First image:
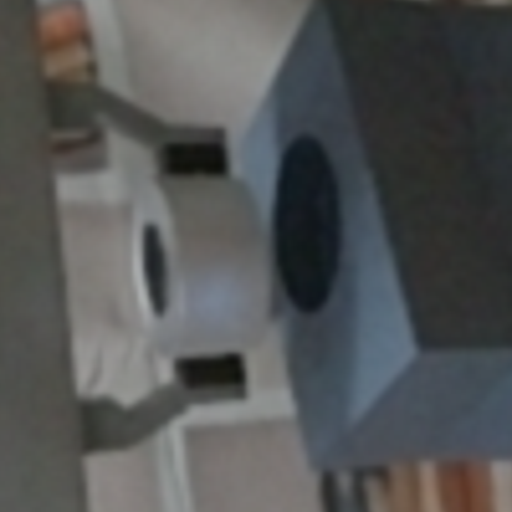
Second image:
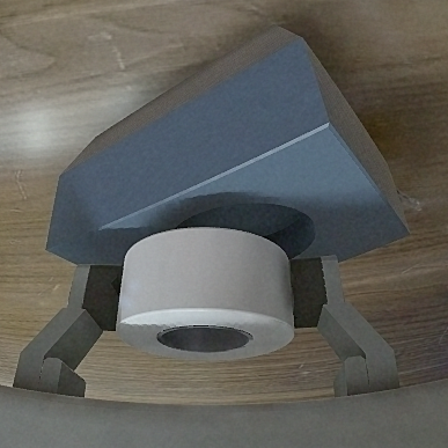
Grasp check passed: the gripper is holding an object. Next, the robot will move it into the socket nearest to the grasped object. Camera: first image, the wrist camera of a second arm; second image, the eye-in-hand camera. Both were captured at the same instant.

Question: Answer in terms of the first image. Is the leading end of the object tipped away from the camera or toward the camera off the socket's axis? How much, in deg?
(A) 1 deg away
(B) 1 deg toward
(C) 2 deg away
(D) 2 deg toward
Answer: D
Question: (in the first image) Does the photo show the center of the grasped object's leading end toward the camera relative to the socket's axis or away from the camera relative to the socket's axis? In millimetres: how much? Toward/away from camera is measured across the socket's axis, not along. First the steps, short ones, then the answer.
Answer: The first image: leading end at [242, 265], socket at [305, 225]
The second image: leading end at [206, 268], socket at [242, 242]
Let g be the gap along the axis, d the offset away from the first image's camera, and s the offset downward in the first image
s ≈ 12.5 mm
In the first image it looks 18.2 mm out along the axis: 0.93 g + 0.36 d - 0.01 s = 18.2
In the second image it looks 7.3 mm out along the axis: 0.89 g - 0.45 d = 7.3
Solving: g = 14.7 mm, d = 12.9 mm
Final answer: 12.9 mm away
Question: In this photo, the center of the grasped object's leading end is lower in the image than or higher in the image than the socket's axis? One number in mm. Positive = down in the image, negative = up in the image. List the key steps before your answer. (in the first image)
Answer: Leading end at [242, 265], socket at [305, 225]
Gap along the axis ≈ 14.7 mm
Pushed straight in, it lands at [290, 265]
Its miss has a component of 40.8 px down in the image
Scale that way ≈ 3.28 px/mm
Offset = 40.8 / 3.28 = 12.4 mm
Final answer: 12.4
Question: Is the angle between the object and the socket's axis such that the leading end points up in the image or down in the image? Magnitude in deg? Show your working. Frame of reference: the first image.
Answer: Leading end at [242, 265]
20 mm back along its center line: [172, 267]
If it were straight, that would be at [172, 264]
The difference has a component of 3.5 px down in the image
At about 3.43 px/mm, that's 3.5 / 3.43 = 1.0 mm
Its tail end leans asin(1.0 / 20) = 3° that way, so its leading end points up in the image
Final answer: 3 deg up
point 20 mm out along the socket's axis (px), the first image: [237, 222]
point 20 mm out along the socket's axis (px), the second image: [247, 293]
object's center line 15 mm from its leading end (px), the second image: [205, 310]
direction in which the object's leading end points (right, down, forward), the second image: [0.03, -0.70, 0.71]
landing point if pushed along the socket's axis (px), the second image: [205, 229]
